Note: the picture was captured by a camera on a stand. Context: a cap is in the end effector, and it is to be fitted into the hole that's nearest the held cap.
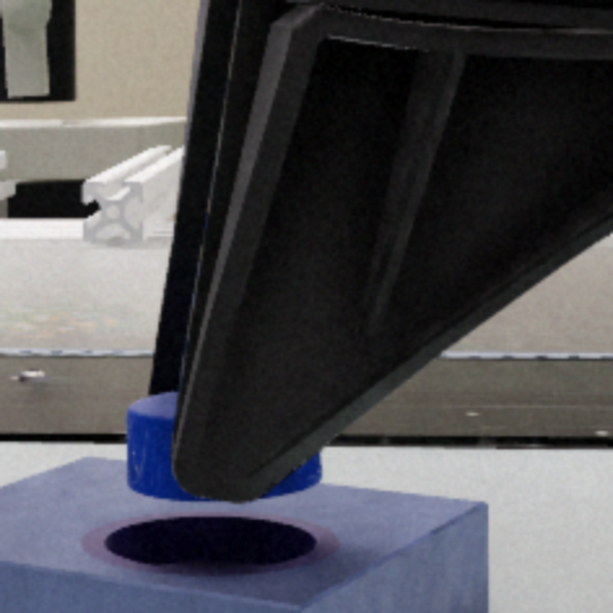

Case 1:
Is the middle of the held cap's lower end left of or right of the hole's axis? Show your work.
Lower end at (224, 480), hole at (210, 541)
Gap along the axis ≈ 9.6 mm
Pushed straight in, it lands at (225, 541)
Its miss has a component of 15.4 px right
Scale that way ≈ 6.37 px/mm
Offset = 15.4 / 6.37 = 2.4 mm
So: right
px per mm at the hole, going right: 6.4
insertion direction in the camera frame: [0.01, 1.00, 0.03]
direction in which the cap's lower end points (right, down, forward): [0.05, 1.00, 0.02]
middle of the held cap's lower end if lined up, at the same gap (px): (209, 480)
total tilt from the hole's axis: 2 degrees
